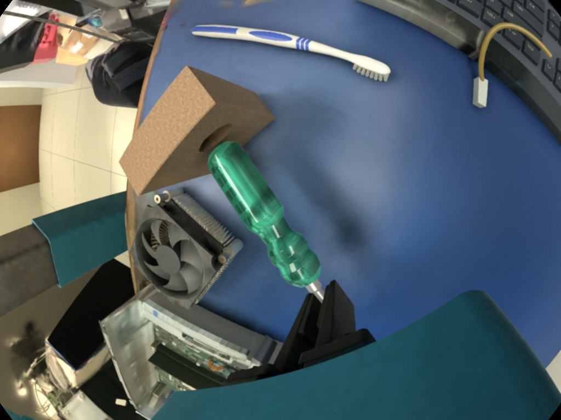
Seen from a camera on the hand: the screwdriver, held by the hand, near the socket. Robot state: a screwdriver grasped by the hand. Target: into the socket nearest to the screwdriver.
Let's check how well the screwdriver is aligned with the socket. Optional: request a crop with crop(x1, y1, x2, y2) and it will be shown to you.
crop(160, 80, 320, 240)
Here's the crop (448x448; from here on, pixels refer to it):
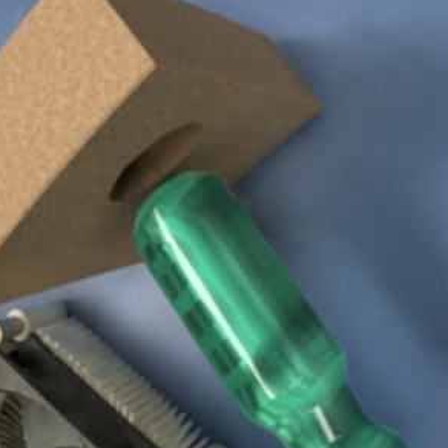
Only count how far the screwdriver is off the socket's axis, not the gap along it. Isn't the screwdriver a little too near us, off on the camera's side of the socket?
No
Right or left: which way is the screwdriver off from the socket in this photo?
It's off to the left.
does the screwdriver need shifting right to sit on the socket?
yes
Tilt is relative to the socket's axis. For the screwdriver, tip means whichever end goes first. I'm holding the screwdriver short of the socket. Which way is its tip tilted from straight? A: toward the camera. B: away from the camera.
B
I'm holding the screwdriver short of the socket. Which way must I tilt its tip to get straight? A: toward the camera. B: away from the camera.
A
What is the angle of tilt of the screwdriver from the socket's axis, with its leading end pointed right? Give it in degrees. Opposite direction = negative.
1
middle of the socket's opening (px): (156, 162)
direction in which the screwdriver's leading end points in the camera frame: [-0.58, -0.81, 0.01]
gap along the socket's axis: 4.7 mm
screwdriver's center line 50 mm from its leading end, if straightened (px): (299, 379)
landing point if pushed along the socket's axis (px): (154, 180)
